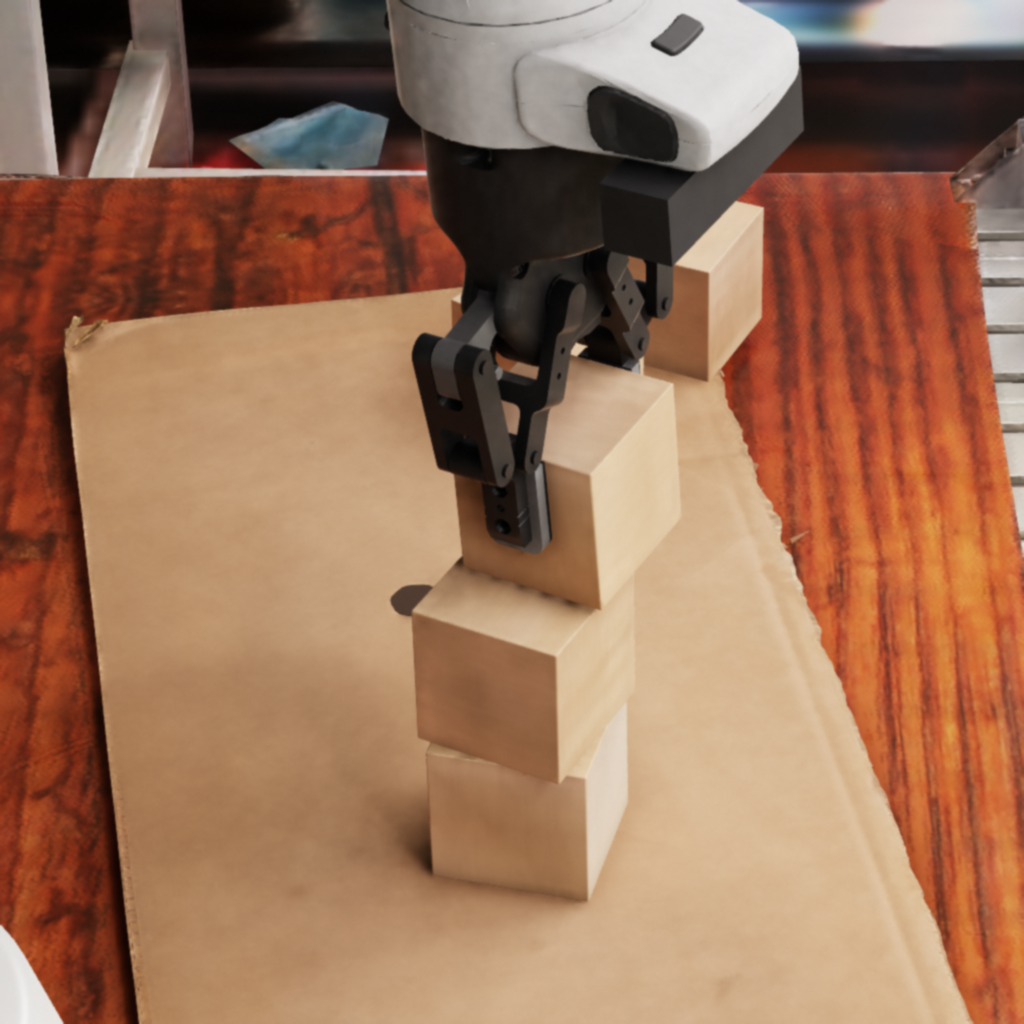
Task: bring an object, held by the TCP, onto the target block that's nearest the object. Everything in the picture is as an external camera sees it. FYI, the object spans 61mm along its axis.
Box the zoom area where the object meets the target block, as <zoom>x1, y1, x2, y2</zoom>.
<zoom>300, 290, 830, 820</zoom>
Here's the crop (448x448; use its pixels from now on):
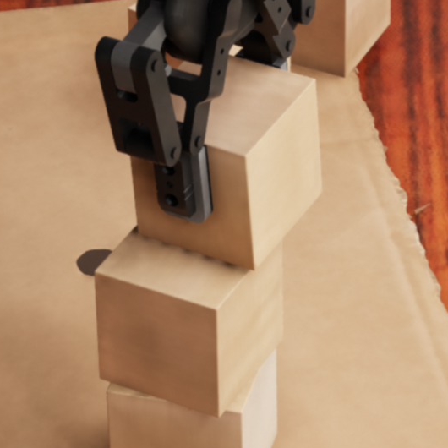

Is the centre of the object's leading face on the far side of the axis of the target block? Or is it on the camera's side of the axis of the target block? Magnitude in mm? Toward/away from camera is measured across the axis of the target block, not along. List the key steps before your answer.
Lower end at (230, 213), target block at (188, 251)
Gap along the axis ≈ 3.8 mm
Pushed straight on, it lands at (230, 220)
Its miss has a component of 29.8 px away from the camera
Scale that way ≈ 1.4 px/mm
Offset = 29.8 / 1.4 = 21.3 mm
So: Far side, 21.3 mm

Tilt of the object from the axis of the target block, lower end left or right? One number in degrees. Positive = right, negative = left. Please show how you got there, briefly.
Lower end at (230, 213)
50 mm back along its center line: (222, 119)
If it were straight, that would be at (228, 117)
The difference has a component of 6.1 px left
At about 2.38 px/mm, that's 6.1 / 2.38 = 2.6 mm
Its rear end leans asin(2.6 / 50) = 3° that way, so its lower end points right
So: 3

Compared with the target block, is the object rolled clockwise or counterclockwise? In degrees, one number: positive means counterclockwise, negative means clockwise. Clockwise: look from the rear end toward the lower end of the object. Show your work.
Across its lower end, its midline runs from (173, 195) to (289, 231)
Matched to the target block, that would run from (171, 197) to (290, 229)
So it's rolled about 2° clockwise
So: -2

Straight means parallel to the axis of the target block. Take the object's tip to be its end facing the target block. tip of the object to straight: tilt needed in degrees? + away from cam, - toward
-2°

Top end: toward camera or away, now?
toward

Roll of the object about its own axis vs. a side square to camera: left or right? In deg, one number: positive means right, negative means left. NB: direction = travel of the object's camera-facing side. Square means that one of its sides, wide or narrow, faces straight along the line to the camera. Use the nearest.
-33
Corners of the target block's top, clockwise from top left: (162, 195), (283, 231), (217, 310), (92, 271)
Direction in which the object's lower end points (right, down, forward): [0.08, 0.79, 0.61]
